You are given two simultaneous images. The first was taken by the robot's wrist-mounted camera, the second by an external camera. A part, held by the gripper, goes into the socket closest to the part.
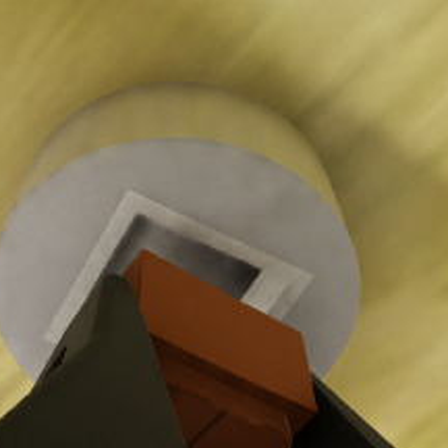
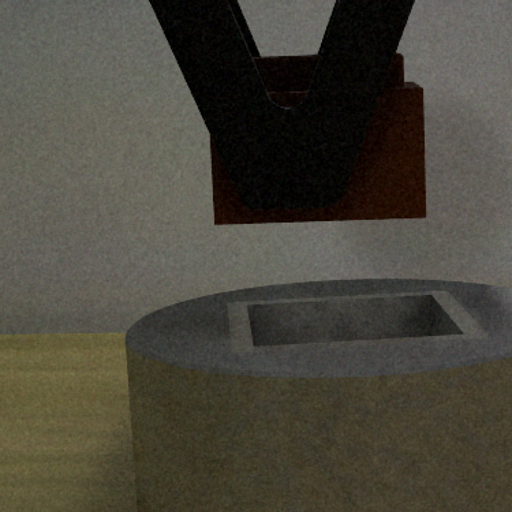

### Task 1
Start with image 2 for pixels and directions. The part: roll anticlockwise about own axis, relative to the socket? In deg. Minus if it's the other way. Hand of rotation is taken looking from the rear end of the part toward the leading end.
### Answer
-6
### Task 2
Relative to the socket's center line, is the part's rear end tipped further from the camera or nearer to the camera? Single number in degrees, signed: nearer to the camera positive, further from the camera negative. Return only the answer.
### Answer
-1
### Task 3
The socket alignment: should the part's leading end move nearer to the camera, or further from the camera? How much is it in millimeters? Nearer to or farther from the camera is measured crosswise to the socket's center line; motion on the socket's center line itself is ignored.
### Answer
2 mm further
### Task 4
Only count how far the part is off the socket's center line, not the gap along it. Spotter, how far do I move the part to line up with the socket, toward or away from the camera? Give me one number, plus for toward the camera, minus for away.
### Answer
-2 mm
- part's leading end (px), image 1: (172,355)
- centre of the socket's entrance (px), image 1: (174,310)
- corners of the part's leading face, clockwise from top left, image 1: (143,247), (303,333), (196,441), (46,371)
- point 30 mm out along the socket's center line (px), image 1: (172,420)
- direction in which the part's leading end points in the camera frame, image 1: [-0.03, -0.34, 0.94]
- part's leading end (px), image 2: (322,209)
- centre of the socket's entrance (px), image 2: (349,318)
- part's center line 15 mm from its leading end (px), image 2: (318,114)
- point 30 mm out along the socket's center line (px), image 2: (342,135)
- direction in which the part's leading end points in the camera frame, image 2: [0.03, 0.98, 0.20]
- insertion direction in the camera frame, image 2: [0.04, 0.98, 0.21]
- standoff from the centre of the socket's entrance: 19 mm
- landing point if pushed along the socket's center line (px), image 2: (326,322)
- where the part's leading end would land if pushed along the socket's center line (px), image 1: (173,292)
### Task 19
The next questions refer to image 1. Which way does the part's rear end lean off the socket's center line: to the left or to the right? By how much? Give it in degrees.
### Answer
1° right
